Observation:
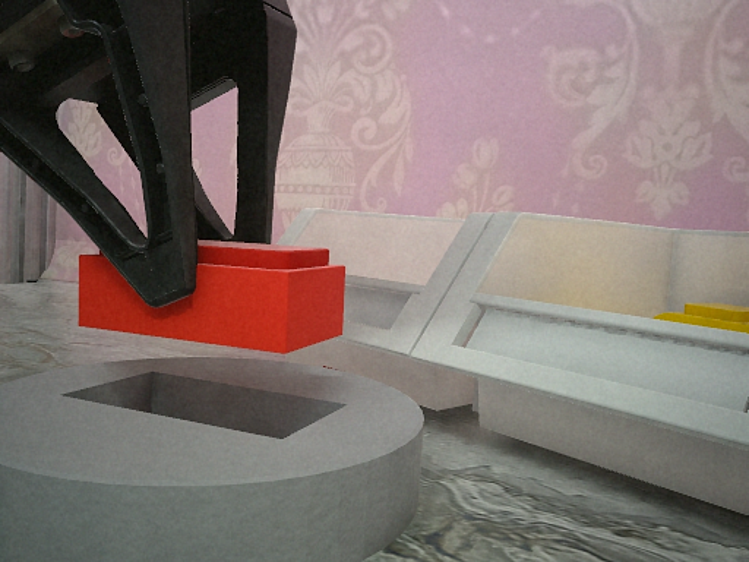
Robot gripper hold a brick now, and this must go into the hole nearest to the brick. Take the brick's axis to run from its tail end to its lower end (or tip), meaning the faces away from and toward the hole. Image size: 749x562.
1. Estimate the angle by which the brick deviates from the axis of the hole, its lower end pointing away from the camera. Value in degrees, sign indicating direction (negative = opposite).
0.5
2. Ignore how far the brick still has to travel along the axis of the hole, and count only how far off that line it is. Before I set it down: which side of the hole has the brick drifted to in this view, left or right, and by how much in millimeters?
Right, 0.7 millimeters
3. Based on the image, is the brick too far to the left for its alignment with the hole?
No
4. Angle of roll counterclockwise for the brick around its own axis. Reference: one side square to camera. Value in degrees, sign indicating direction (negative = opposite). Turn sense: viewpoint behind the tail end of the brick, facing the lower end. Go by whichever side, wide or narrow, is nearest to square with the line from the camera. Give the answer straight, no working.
-35.7
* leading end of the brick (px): (212, 330)
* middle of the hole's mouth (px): (206, 399)
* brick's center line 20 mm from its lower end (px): (214, 257)
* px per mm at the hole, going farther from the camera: 1.0
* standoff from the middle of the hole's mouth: 19.0 mm
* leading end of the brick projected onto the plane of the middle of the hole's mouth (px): (209, 398)
